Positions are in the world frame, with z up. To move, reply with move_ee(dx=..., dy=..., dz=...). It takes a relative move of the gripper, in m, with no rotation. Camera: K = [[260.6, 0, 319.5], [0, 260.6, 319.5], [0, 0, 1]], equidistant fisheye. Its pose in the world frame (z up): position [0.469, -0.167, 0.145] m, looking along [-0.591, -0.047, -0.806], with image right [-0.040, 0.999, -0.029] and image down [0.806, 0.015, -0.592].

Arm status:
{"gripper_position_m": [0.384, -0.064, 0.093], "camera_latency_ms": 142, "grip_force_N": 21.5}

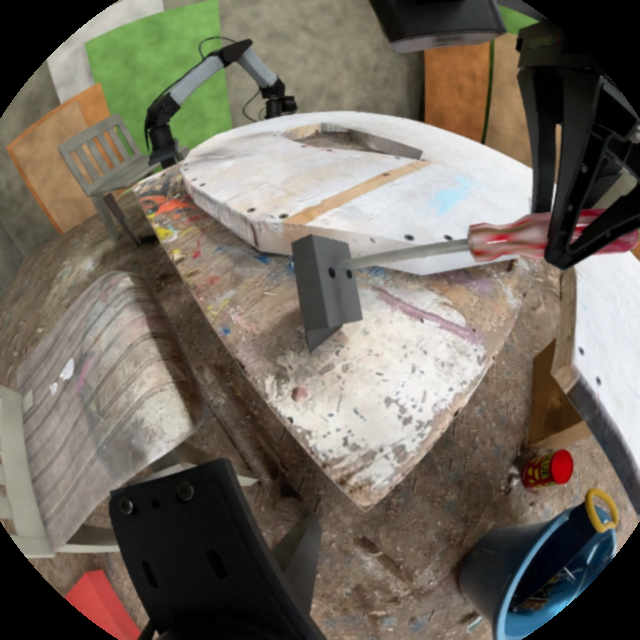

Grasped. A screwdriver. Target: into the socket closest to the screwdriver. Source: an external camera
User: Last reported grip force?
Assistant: 21.5 N
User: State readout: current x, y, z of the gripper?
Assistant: [0.384, -0.064, 0.093]
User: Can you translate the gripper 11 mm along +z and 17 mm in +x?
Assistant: move_ee(dx=0.017, dy=0.000, dz=0.011)
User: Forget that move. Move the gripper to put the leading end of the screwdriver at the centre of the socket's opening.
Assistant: move_ee(dx=0.003, dy=-0.003, dz=-0.002)
